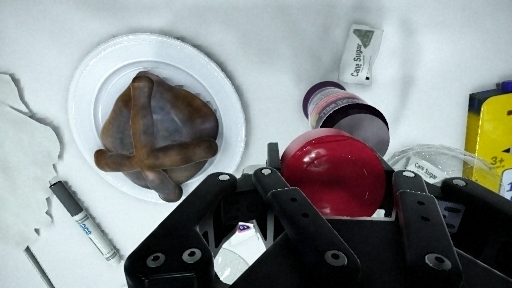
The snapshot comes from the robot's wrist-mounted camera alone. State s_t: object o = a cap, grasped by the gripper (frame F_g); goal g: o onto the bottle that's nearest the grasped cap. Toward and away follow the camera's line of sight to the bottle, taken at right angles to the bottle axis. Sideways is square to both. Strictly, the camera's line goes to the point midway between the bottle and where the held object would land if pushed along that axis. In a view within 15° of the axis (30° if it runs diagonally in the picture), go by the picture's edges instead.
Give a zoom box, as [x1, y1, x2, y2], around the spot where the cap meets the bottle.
[160, 8, 440, 288]
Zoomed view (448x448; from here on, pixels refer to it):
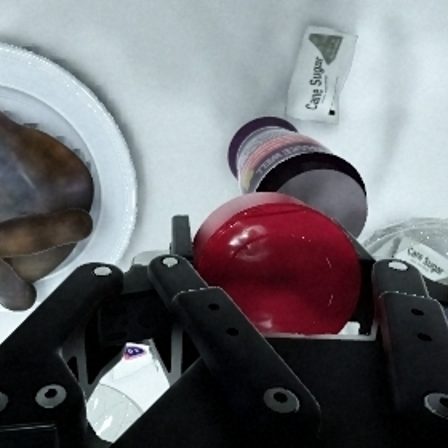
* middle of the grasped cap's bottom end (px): [261, 263]
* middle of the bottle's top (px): [316, 217]
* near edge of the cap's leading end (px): [222, 204]
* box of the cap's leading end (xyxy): [188, 191, 334, 331]
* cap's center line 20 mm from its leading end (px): [275, 284]
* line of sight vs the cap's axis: 21°
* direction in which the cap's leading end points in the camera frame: [0.03, -0.20, 0.98]
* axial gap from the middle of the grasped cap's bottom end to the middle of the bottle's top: 39 mm
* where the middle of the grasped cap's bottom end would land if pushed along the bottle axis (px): [243, 219]
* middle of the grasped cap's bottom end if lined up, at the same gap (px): [352, 262]
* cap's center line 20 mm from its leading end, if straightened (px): [274, 296]

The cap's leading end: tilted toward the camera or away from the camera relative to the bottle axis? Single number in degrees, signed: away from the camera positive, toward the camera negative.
9

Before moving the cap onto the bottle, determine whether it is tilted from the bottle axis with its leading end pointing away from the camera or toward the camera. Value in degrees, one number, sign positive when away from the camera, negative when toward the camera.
9

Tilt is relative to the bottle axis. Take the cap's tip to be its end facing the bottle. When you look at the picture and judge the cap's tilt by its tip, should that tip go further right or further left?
The tip should go further right.

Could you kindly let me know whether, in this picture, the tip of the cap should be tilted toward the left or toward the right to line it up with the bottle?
The tip should be tilted toward the right.
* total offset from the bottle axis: 30 mm
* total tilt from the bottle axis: 11°
